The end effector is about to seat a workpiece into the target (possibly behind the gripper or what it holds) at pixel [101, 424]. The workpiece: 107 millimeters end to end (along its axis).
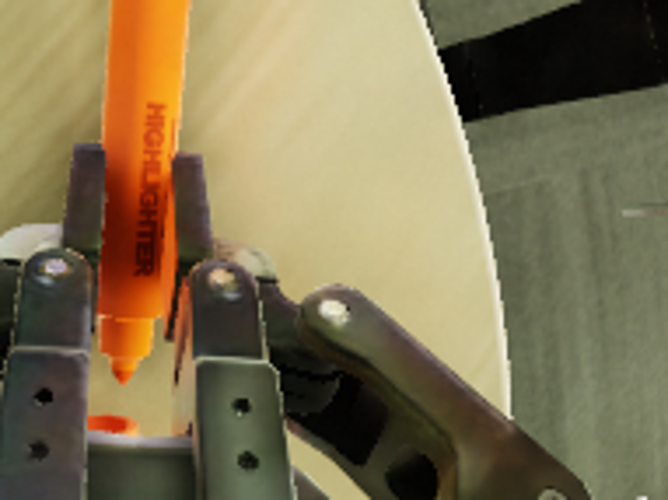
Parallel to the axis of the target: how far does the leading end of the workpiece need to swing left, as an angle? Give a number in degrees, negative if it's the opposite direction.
-5
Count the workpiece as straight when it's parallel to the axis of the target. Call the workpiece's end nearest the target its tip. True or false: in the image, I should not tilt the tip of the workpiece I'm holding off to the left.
True
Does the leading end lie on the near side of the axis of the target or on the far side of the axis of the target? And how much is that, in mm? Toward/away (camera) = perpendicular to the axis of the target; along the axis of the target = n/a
Hard to tell from this view: probably between 3.0 mm to the near side and 8.0 mm to the far side. A closer look or another angle would help.
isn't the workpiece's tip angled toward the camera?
no
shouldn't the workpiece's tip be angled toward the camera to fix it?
yes
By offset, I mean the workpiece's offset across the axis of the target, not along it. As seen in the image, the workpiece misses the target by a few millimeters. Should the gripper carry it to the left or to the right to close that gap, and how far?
To the left, 4.7 mm
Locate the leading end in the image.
[121, 387]
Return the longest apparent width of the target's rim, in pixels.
54
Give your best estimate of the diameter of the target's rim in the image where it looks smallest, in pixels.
17
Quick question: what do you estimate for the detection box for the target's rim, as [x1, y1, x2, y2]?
[74, 416, 128, 433]
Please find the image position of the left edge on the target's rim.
[74, 425]
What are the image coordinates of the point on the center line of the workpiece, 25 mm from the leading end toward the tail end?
[129, 279]
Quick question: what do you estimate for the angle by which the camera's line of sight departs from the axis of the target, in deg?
71
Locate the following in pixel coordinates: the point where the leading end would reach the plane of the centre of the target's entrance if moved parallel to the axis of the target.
[122, 424]
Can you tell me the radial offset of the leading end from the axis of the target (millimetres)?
4.8
